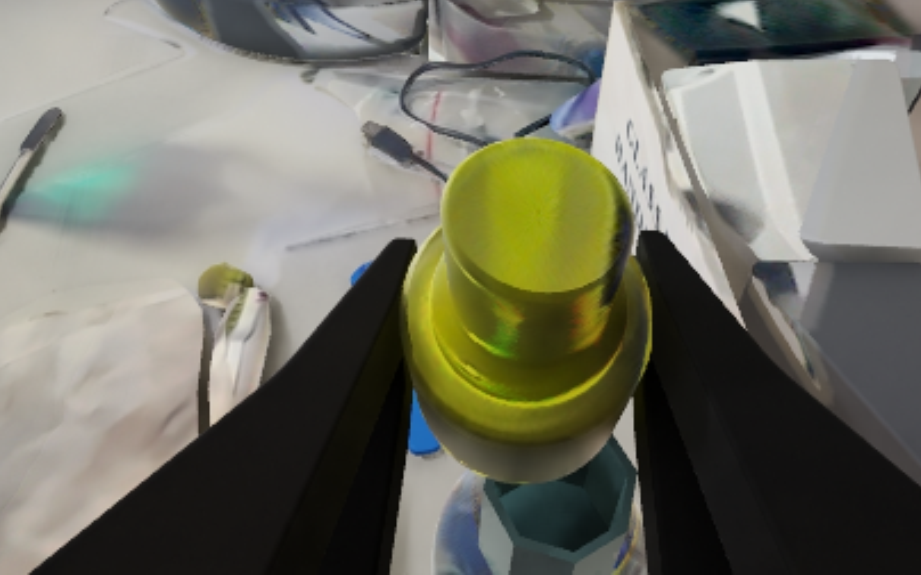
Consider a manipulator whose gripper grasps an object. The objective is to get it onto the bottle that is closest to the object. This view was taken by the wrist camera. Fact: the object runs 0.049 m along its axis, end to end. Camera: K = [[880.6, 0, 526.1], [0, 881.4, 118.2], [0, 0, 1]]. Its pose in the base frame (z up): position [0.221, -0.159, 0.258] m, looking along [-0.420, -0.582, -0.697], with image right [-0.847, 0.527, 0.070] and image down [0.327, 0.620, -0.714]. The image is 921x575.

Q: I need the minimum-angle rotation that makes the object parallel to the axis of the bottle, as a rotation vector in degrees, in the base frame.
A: [11, -9, 0]

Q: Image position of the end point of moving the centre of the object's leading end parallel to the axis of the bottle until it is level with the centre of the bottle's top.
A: [509, 456]

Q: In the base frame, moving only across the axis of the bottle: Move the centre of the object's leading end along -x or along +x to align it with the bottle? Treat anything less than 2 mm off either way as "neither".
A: -x

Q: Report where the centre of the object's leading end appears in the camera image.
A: [520, 369]

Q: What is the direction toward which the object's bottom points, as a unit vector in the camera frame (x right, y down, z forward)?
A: [-0.04, 0.52, 0.86]

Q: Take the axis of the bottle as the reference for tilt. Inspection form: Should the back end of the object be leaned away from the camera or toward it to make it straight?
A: The back end should be leaned 14.6° away from the camera.

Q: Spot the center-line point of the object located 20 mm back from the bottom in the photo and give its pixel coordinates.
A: [525, 321]

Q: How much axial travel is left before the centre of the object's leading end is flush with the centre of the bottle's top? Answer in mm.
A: 25.9 mm

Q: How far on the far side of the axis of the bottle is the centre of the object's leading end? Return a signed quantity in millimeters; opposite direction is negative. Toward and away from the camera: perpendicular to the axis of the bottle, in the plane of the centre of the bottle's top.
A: +2.0

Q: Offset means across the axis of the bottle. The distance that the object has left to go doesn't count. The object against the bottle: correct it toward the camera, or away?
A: toward the camera

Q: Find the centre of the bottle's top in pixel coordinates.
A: [562, 480]

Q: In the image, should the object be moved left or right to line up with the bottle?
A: Right

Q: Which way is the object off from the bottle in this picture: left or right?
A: left

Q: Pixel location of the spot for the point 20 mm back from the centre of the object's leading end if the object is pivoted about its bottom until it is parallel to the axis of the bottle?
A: [531, 281]

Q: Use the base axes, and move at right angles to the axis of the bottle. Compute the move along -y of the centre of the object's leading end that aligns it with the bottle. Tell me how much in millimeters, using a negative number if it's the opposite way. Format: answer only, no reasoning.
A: -7.2
